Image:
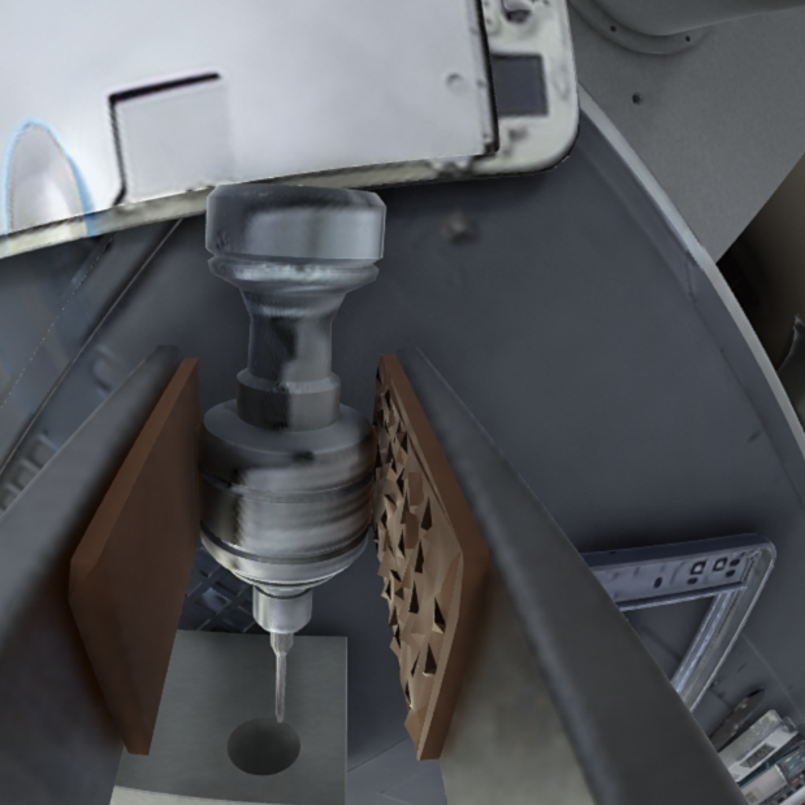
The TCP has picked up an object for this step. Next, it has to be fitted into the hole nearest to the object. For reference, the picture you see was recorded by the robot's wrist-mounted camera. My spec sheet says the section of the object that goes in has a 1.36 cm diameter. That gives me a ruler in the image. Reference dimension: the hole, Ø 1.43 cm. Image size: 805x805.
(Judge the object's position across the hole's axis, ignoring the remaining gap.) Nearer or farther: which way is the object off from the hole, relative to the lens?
Farther

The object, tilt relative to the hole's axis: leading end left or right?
left

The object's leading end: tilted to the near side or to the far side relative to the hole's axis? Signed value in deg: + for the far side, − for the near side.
-4

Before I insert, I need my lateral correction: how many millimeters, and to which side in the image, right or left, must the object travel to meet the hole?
4 mm, left

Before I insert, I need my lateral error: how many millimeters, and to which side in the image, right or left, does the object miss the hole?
4 mm, right

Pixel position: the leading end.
[279, 721]

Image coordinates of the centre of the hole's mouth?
[263, 745]

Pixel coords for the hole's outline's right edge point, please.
[300, 742]

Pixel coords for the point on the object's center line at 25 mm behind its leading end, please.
[282, 625]

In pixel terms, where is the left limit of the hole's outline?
[227, 748]

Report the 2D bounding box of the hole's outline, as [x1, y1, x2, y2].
[227, 717, 300, 775]

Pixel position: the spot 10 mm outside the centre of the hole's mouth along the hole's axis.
[259, 717]

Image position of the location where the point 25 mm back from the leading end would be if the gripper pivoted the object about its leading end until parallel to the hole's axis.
[271, 633]

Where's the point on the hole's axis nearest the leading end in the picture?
[261, 728]

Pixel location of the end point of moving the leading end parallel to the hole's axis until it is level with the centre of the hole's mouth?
[281, 739]

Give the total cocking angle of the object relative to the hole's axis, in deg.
6

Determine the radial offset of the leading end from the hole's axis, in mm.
4
